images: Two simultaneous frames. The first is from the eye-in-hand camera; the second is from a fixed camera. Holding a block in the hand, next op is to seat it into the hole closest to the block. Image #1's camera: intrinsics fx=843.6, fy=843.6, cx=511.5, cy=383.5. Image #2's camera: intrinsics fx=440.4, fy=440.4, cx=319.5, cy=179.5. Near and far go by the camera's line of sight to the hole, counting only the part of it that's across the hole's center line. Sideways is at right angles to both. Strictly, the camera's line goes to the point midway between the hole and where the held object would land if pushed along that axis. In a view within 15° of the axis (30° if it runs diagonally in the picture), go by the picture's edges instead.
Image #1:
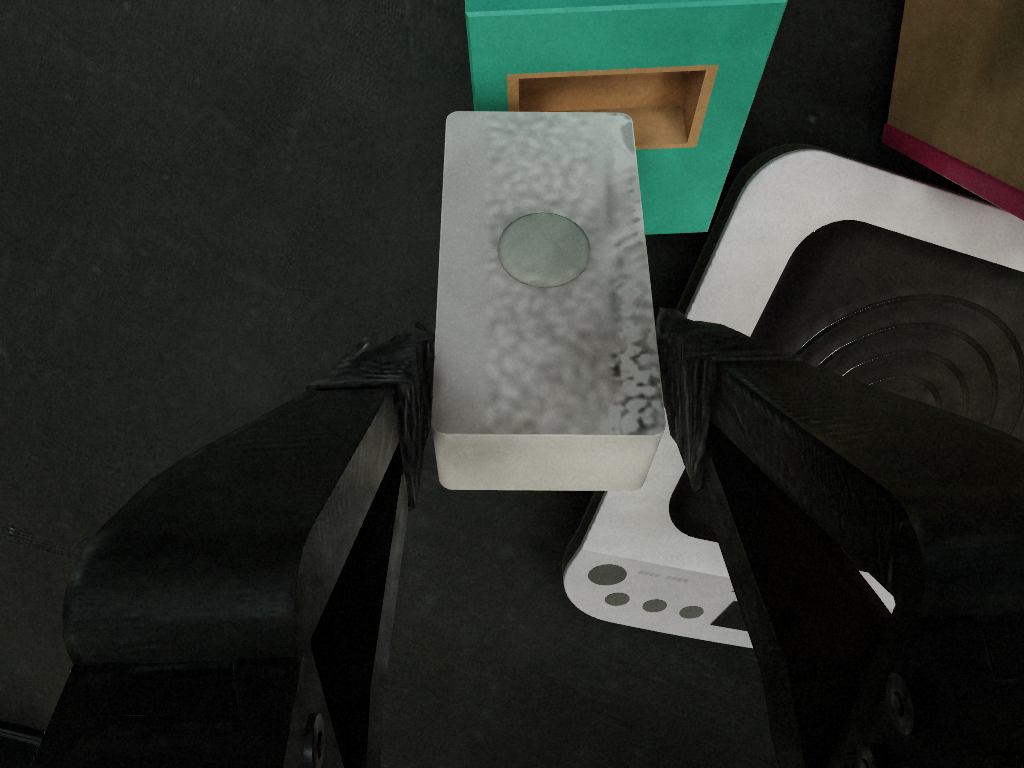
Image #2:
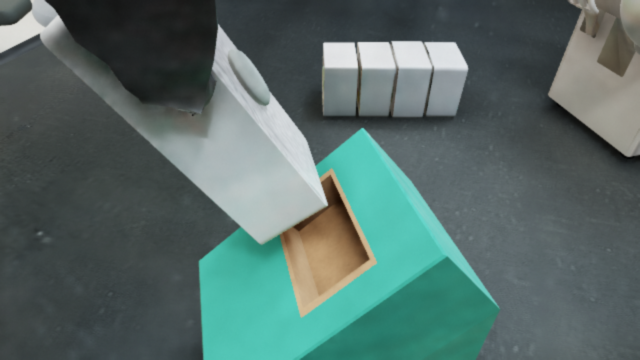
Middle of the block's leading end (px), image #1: [537, 151]
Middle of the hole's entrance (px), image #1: [607, 112]
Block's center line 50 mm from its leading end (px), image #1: [541, 359]
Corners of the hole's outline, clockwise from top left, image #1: [518, 78], [706, 70], [687, 143], [520, 151]
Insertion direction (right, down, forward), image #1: [-0.04, -0.92, 0.39]
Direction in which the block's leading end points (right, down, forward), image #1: [0.00, -0.86, 0.50]
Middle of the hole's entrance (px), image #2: [318, 235]
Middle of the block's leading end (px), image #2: [287, 189]
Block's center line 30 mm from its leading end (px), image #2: [224, 118]
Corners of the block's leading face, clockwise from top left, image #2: [254, 173], [306, 140], [329, 208], [263, 247]
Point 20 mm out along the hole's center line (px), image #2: [271, 199]
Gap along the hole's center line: 8.6 mm
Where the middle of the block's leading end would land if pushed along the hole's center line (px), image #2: [304, 203]
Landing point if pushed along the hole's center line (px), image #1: [535, 118]
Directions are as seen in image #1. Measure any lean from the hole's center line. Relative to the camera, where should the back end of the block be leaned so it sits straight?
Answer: Away from the camera
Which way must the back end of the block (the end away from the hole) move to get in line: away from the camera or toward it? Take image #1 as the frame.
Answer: Away from the camera
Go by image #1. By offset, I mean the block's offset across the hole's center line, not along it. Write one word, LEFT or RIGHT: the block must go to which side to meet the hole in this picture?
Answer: RIGHT
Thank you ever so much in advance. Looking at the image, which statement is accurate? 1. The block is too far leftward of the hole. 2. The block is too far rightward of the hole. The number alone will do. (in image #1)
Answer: 1
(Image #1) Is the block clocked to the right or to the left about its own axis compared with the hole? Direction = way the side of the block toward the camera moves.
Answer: Right
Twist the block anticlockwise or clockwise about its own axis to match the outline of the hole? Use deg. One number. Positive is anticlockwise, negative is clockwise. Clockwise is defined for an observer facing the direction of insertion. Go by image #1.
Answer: 2.4
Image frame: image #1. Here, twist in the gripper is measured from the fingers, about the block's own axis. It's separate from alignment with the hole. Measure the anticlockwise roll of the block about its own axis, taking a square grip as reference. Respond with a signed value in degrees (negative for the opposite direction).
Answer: -1.3
